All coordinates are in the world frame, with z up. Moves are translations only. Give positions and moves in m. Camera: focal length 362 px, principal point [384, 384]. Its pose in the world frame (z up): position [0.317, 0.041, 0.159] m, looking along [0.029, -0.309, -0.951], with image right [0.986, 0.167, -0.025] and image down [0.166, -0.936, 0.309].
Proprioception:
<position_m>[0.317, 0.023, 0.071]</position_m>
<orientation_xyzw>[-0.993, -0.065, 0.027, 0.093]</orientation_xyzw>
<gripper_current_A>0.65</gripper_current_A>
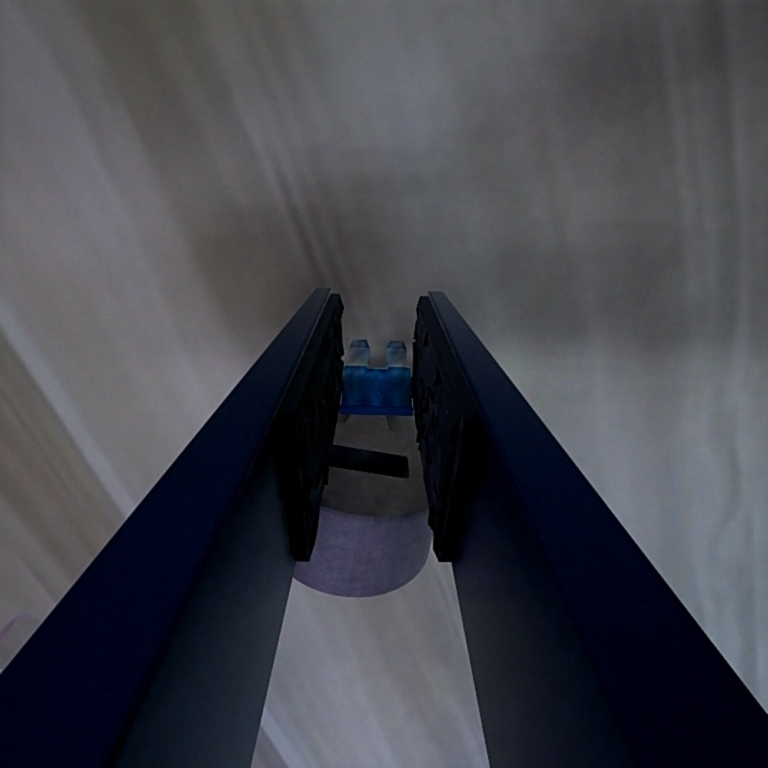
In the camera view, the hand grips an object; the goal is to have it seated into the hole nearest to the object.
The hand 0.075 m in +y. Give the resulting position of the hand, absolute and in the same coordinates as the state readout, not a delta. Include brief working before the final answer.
Now at [0.317, 0.023, 0.071]
Move by [0.000, 0.075, 0.000]
x: 0.317 + 0.000 = 0.317
y: 0.023 + 0.075 = 0.098
z: 0.071 + 0.000 = 0.071
Answer: [0.317, 0.098, 0.071]
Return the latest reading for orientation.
[-0.993, -0.065, 0.027, 0.093]
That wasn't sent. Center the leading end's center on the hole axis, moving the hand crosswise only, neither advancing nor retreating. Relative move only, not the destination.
[-0.002, 0.000, 0.004]
